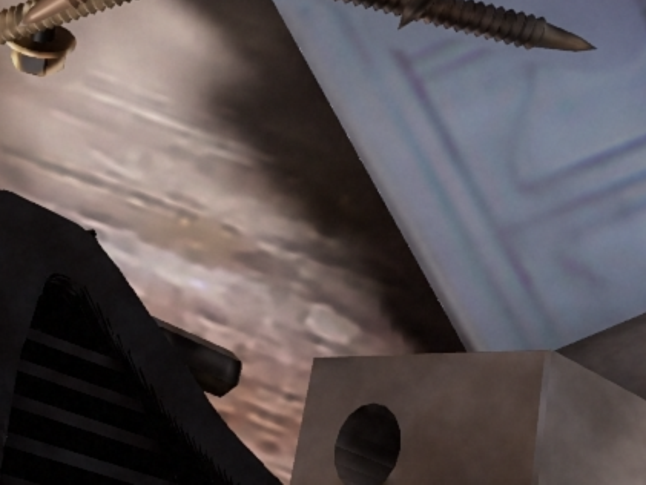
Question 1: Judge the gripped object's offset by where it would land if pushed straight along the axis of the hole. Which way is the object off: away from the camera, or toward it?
toward

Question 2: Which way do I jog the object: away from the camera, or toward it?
away

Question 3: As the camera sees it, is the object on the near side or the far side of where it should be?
the near side

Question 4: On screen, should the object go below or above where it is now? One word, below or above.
below

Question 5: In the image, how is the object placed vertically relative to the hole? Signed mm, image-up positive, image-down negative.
+2 mm
